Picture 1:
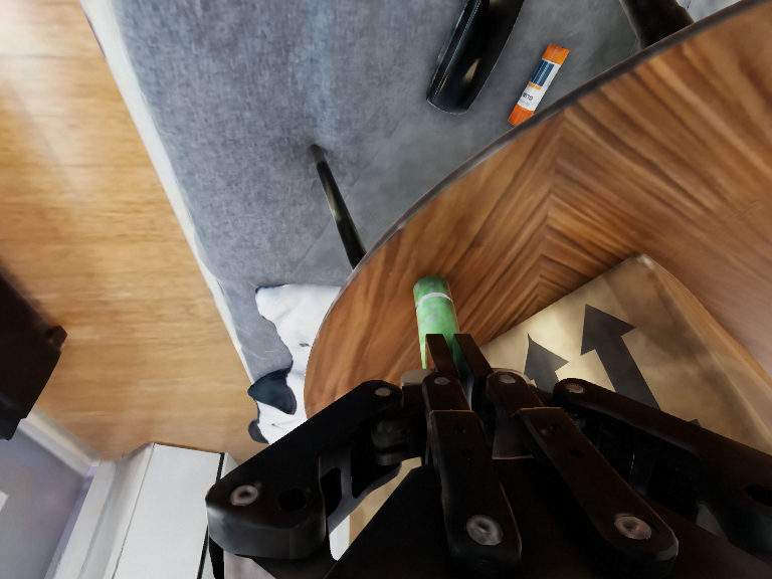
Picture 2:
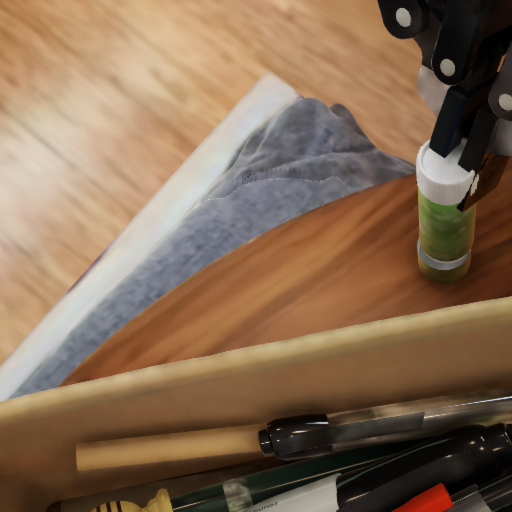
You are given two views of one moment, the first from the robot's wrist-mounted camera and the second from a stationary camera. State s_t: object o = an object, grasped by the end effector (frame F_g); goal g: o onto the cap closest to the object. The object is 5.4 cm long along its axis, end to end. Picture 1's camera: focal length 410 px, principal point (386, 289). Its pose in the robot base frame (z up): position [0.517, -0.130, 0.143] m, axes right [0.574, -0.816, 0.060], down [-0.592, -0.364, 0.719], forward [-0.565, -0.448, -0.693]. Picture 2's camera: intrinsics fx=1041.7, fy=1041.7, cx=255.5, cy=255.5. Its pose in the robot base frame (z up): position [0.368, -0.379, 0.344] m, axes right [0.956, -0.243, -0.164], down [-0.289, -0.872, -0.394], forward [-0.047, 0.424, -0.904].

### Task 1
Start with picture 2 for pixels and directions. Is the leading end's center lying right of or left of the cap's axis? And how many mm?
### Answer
Right, 0.7 mm
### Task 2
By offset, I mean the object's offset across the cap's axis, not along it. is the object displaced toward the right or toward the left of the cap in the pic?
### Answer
toward the right
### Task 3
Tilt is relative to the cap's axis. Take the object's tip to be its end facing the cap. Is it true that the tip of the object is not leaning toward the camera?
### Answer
No
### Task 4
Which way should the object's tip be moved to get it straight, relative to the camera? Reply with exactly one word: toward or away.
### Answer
away
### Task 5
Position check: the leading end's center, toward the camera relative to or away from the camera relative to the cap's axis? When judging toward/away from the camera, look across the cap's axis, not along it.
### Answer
Away
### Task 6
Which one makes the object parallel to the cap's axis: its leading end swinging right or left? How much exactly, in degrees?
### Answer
Right, 1°
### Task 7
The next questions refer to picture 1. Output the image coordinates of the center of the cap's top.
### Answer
(433, 300)
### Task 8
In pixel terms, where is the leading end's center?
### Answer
(434, 303)
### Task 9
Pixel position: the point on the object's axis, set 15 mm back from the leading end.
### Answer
(438, 326)
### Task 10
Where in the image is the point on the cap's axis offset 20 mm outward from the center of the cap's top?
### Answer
(439, 332)
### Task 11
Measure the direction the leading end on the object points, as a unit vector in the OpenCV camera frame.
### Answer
[-0.04, -0.67, 0.74]
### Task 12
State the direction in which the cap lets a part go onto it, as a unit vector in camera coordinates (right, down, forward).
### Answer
[-0.06, -0.72, 0.69]
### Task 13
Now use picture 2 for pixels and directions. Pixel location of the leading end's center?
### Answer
(446, 243)
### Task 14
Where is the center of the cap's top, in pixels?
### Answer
(444, 251)
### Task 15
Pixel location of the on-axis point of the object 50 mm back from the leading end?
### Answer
(449, 166)
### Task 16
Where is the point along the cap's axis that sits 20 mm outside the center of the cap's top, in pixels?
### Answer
(444, 227)
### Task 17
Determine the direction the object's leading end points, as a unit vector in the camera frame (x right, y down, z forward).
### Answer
[0.14, 0.46, 0.88]
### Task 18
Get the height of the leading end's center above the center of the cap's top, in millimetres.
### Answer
3.3 mm
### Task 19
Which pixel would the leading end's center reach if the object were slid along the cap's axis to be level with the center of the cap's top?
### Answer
(446, 247)
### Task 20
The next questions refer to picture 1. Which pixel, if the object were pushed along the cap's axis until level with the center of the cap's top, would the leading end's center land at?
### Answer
(433, 298)
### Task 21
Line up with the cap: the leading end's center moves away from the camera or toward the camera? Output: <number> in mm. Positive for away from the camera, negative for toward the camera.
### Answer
1.5
